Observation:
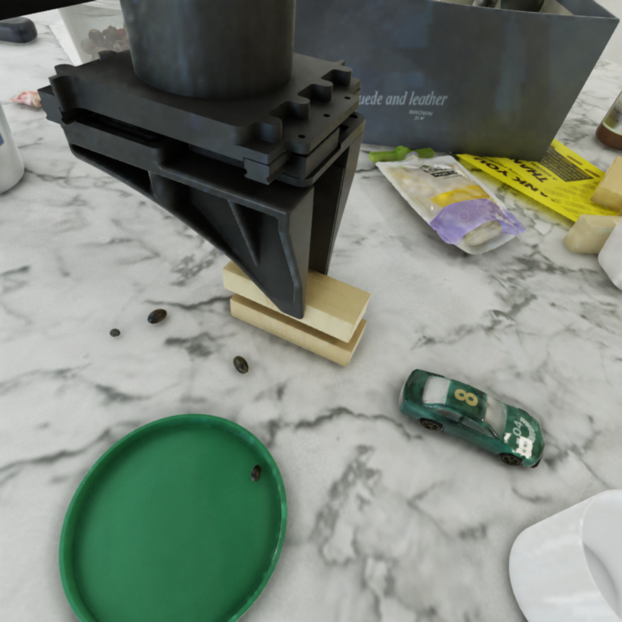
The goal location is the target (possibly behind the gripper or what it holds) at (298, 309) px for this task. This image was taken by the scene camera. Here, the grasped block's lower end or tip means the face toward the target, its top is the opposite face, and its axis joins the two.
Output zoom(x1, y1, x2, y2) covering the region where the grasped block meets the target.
zoom(160, 180, 400, 420)
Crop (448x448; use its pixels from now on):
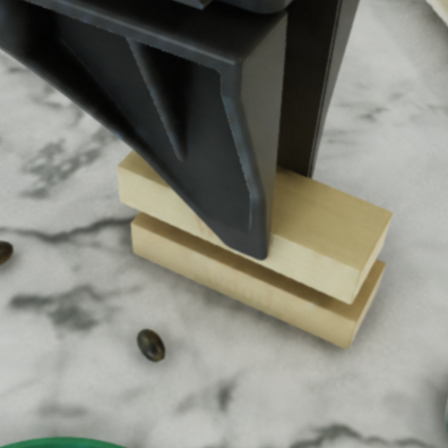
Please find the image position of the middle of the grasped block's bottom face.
(250, 224)
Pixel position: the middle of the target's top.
(258, 242)
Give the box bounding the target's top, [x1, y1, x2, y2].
[128, 171, 388, 324]
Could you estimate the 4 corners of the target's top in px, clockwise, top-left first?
(172, 171), (388, 262), (356, 324), (128, 223)
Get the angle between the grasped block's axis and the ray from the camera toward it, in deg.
42.7°
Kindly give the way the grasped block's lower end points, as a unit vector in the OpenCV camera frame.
[-0.11, 0.65, 0.75]
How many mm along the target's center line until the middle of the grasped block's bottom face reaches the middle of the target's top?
8 mm
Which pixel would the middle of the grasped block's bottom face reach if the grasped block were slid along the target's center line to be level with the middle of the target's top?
(249, 242)
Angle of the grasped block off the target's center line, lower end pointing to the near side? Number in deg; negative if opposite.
1.2
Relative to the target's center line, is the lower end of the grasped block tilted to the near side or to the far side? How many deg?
Near side, 1.2°
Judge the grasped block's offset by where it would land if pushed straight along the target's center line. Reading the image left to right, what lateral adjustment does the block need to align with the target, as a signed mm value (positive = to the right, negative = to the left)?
+3 mm
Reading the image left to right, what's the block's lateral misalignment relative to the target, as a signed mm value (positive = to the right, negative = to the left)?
-3 mm
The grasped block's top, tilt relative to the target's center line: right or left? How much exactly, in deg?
Right, 0.5°
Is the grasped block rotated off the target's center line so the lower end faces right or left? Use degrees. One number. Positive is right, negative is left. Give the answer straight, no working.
-0.5
